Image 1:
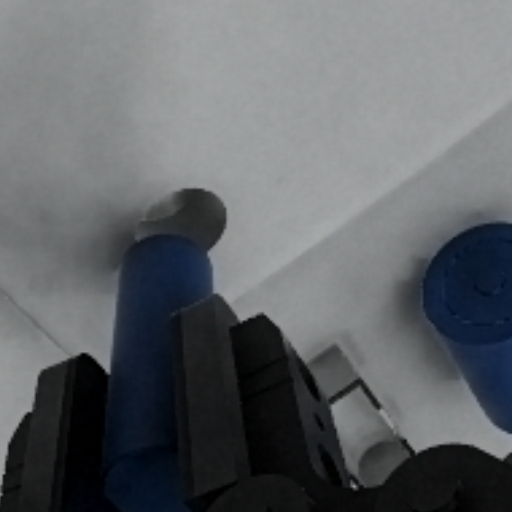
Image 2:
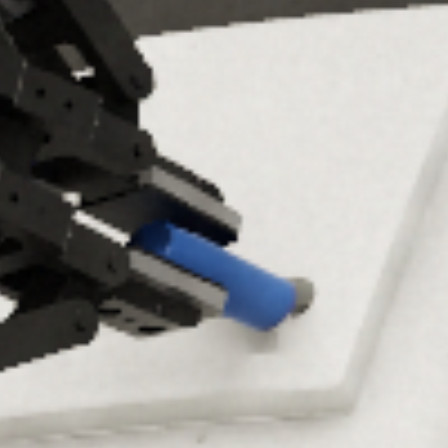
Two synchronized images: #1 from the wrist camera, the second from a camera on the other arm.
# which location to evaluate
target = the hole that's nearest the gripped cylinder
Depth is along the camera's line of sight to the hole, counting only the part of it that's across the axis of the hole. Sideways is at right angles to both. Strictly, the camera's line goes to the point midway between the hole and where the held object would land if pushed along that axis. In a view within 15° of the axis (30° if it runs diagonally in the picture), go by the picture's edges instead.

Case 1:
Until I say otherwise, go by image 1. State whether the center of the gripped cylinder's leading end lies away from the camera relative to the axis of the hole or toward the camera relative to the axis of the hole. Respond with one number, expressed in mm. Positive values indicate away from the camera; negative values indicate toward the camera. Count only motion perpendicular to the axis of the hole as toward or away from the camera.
1
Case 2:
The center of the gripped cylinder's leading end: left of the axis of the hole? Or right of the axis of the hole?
Left
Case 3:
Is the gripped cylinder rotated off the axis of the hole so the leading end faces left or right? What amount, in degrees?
Right, 16°
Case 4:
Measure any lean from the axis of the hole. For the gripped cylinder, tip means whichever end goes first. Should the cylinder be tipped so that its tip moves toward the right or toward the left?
Its tip should move toward the left.
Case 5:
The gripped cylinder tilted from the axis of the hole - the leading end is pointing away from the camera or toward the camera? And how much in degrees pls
Away, 14°
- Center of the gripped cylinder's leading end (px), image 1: [166, 270]
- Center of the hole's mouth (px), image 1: [182, 228]
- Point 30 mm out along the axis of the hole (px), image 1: [252, 342]
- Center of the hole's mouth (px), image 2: [283, 300]
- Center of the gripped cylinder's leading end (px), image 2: [271, 305]
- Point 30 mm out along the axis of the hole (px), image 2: [246, 237]
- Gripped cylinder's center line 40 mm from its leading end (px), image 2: [172, 259]
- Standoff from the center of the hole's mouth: 6 mm
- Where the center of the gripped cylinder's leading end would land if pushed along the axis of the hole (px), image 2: [279, 317]
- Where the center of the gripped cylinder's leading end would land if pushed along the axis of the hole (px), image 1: [154, 250]
